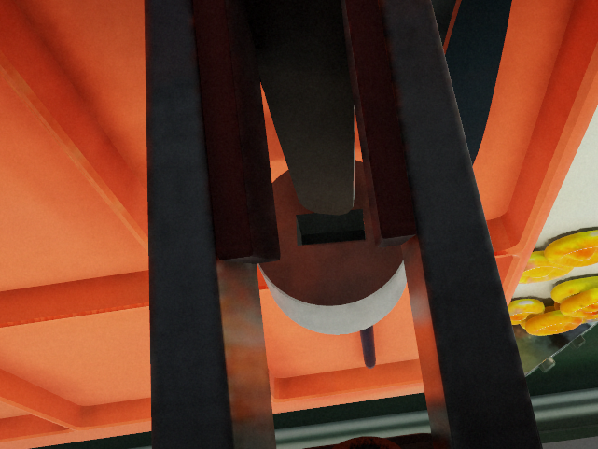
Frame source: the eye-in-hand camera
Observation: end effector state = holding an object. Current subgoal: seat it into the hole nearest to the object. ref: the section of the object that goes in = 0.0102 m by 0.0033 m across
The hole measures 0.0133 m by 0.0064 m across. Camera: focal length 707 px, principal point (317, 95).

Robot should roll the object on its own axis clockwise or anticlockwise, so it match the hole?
anticlockwise

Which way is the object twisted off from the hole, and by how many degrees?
Clockwise, 11°
